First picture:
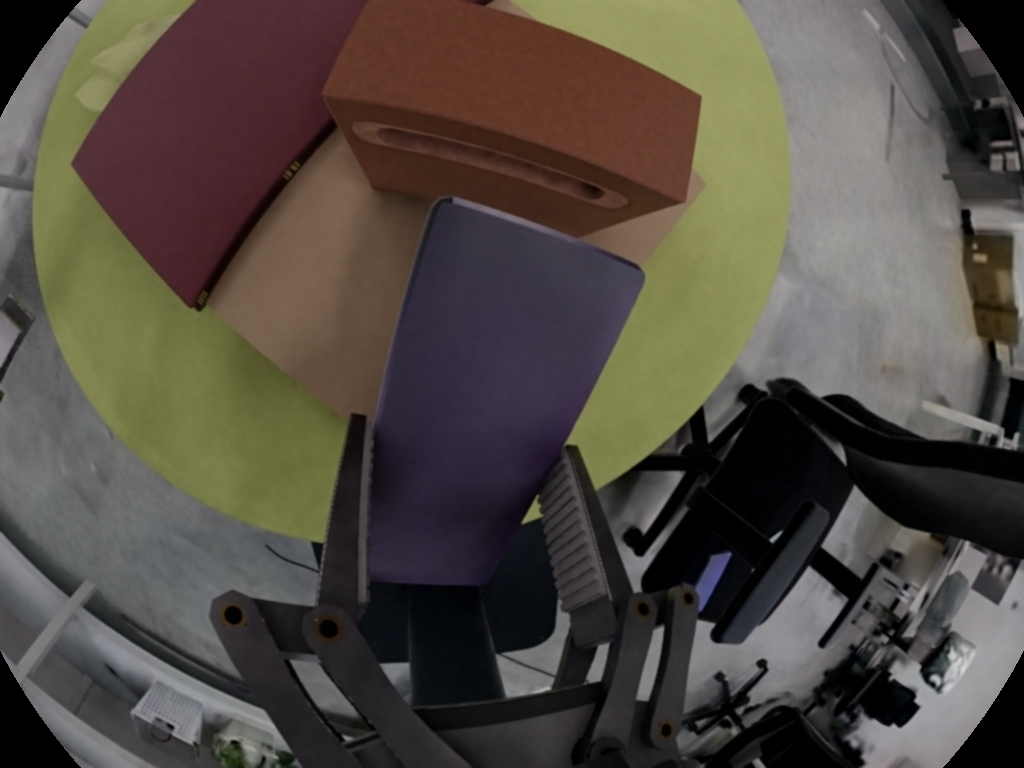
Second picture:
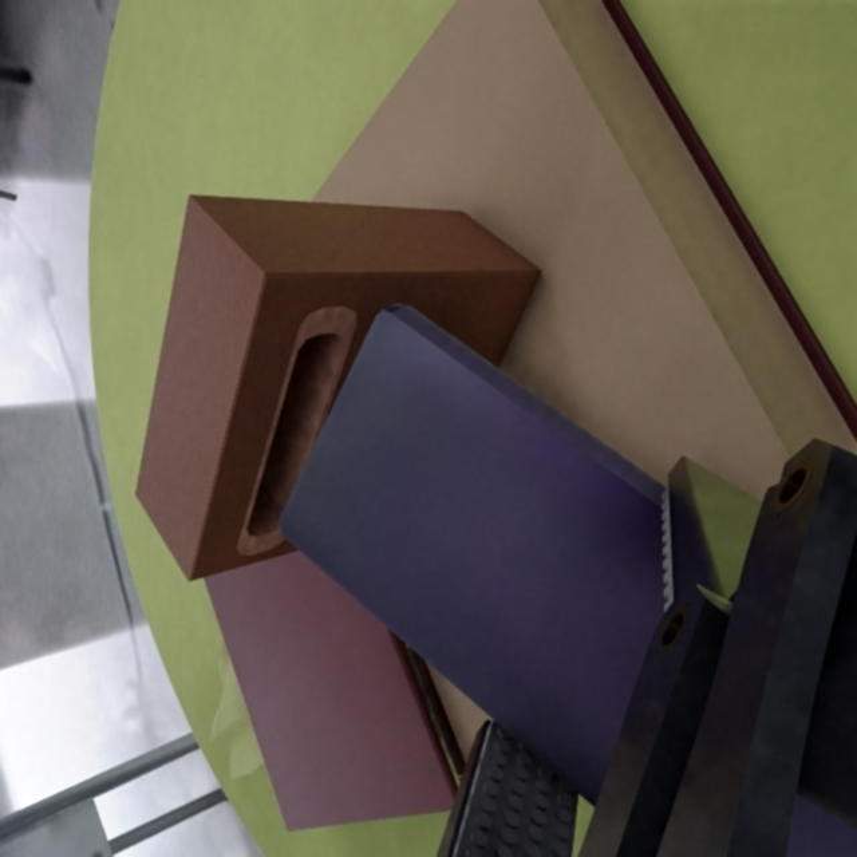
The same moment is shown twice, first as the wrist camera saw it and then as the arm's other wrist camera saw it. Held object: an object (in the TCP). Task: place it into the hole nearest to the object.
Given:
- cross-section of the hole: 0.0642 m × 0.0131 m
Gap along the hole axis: 15.0 mm
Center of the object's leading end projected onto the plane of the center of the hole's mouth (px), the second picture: [298, 379]
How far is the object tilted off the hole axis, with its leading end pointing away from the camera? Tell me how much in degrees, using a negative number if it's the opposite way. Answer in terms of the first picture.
-16
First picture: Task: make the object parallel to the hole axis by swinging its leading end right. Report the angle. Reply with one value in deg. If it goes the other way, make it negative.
-6
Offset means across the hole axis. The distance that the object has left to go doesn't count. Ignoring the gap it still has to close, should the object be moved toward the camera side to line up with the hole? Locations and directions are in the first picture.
No
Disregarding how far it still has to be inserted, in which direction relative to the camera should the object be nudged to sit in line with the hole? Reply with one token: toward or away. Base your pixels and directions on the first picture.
away
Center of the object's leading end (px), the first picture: [553, 229]
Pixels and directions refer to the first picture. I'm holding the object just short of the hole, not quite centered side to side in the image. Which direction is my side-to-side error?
Rightward.
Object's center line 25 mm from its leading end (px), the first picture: [519, 314]
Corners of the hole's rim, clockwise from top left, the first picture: [374, 125], [611, 192], [592, 202], [380, 143]
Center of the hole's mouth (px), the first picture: [492, 161]
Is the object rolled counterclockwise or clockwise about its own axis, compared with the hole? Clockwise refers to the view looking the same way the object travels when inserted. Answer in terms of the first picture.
Clockwise
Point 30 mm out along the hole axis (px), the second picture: [358, 522]
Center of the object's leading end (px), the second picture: [332, 417]
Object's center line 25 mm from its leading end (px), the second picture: [417, 485]
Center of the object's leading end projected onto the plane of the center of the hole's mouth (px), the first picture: [566, 178]
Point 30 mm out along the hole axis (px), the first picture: [463, 265]
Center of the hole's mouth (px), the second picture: [293, 442]
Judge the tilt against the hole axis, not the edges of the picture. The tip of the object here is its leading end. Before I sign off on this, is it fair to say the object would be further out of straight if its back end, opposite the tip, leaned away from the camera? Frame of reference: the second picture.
Yes
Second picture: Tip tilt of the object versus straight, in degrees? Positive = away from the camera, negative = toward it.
-14°
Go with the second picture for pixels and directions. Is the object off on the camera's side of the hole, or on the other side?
the camera's side
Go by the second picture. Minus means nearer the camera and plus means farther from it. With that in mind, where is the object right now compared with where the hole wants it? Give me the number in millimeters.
-17.1 mm
